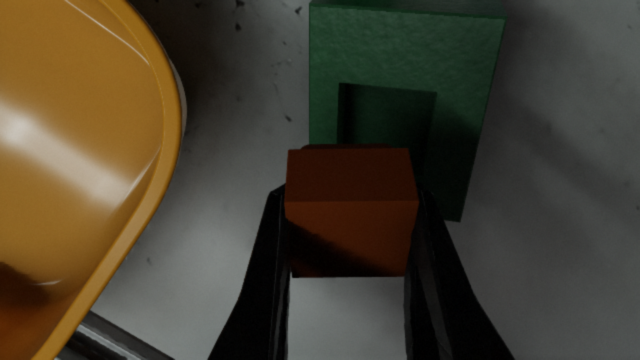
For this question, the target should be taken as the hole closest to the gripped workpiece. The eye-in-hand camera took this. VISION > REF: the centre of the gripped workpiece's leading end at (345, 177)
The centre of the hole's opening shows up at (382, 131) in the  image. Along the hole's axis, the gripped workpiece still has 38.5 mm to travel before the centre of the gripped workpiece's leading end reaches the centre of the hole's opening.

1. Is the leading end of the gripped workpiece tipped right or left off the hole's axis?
Left
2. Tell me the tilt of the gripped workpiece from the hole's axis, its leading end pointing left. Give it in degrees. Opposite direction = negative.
+15
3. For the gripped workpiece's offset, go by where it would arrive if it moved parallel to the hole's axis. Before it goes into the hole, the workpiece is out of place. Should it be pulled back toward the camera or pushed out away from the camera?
Pushed out
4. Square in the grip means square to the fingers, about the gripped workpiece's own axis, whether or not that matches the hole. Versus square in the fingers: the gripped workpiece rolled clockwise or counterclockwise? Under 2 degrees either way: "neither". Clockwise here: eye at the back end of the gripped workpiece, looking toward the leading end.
neither
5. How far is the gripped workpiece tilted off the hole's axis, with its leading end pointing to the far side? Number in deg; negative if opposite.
-9
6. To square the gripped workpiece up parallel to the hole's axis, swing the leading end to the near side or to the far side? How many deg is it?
Far side, 9 degrees
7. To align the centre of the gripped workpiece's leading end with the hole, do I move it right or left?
Right
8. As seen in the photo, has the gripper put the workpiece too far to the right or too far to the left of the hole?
It has put it too far to the left.
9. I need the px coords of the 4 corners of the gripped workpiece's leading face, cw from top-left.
(298, 143), (395, 142), (387, 206), (302, 207)
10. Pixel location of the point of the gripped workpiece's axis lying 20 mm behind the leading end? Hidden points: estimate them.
(348, 230)
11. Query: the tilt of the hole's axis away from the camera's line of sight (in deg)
27 degrees
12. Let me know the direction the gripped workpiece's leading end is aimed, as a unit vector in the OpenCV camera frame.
[0.00, -0.71, 0.71]
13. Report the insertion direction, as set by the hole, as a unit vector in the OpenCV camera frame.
[0.22, -0.53, 0.82]
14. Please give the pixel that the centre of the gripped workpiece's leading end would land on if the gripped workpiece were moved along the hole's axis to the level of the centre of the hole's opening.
(364, 121)
